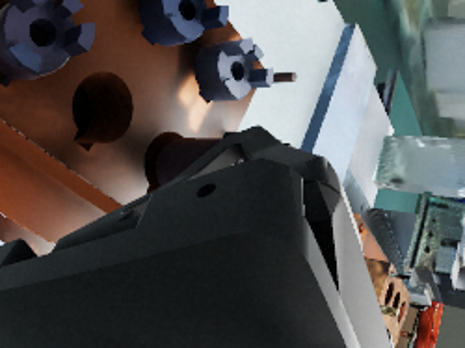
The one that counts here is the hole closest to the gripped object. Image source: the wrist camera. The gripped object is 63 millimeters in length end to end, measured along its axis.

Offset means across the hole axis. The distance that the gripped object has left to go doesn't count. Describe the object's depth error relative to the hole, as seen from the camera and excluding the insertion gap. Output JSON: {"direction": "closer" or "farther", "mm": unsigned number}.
{"direction": "farther", "mm": 2.8}

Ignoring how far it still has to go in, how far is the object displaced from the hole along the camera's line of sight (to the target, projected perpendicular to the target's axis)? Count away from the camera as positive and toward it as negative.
+2.8 mm

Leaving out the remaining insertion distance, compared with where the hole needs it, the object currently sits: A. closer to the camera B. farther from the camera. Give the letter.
B

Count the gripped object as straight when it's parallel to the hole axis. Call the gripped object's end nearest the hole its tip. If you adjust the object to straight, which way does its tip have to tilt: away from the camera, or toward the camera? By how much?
Toward the camera, 9 degrees

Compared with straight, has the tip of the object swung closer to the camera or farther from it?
farther
